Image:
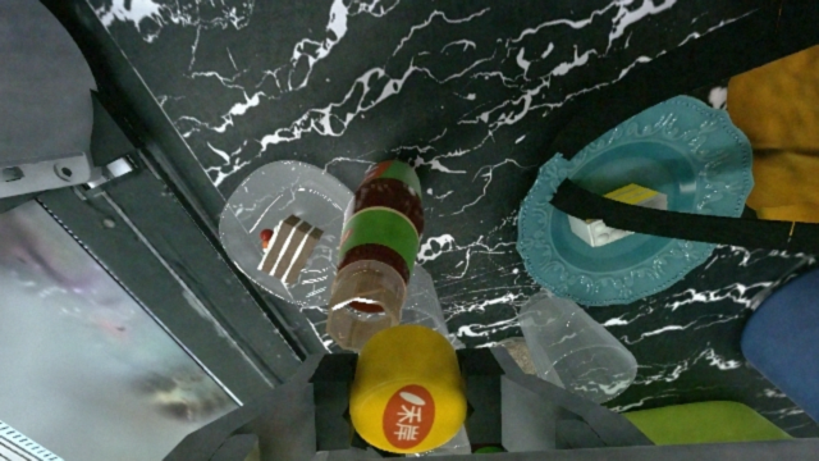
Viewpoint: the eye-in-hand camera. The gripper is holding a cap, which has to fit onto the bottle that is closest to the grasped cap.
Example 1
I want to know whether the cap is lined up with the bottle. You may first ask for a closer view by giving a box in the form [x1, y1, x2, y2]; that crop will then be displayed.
[270, 161, 570, 461]
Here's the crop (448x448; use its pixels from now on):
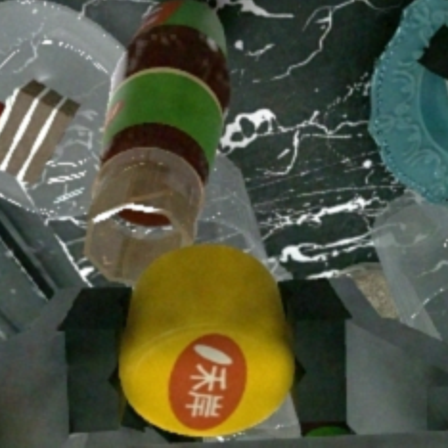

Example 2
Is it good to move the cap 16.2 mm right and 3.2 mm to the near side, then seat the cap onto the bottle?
No. That move goes the wrong way. Swing the cap's back end 5° to the far side, pivoting on its leading end. Move the cap 16.2 mm left and 3.2 mm to the near side. Then guide it straight on.

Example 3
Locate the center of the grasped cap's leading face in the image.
[206, 304]

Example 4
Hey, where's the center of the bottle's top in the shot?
[137, 247]

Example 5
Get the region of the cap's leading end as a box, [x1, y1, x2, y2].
[131, 242, 279, 358]

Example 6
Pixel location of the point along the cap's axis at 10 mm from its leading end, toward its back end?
[206, 347]

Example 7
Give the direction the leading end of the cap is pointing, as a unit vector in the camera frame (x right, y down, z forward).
[-0.02, -0.34, 0.94]

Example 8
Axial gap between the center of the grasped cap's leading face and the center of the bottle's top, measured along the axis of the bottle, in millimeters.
10.9 mm

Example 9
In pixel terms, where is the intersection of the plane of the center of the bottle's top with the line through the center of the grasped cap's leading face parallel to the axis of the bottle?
[206, 264]

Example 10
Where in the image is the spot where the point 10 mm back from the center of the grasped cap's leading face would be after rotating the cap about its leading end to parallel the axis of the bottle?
[205, 350]
